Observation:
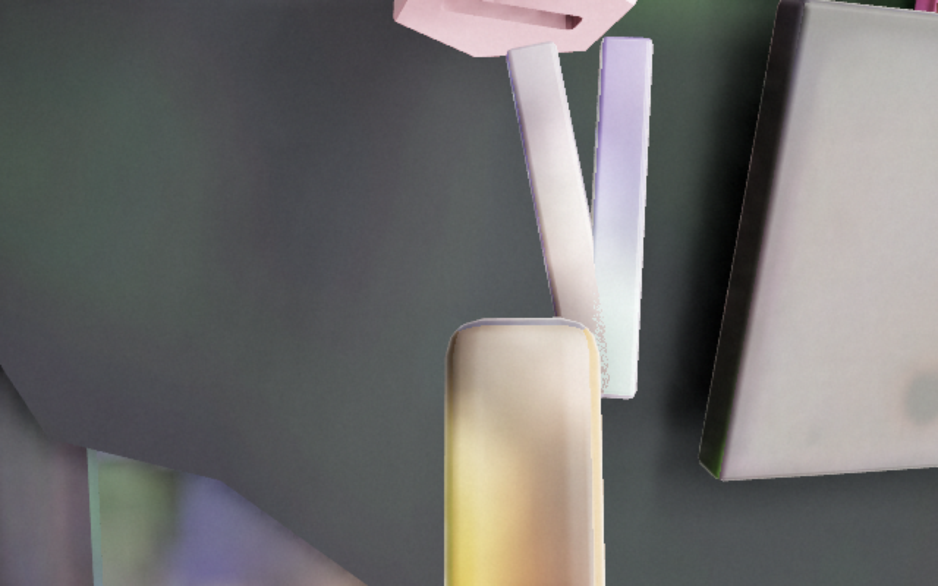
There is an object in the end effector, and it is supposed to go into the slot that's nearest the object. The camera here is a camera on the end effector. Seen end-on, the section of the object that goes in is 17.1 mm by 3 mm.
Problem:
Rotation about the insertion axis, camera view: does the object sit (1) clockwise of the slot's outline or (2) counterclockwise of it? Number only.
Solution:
2
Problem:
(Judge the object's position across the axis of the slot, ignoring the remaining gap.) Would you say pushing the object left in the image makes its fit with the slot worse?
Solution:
No
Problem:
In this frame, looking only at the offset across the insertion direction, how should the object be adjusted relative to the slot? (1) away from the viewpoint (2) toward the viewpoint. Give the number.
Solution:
1
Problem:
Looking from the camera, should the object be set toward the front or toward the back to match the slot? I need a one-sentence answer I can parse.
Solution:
It should be set toward the back.
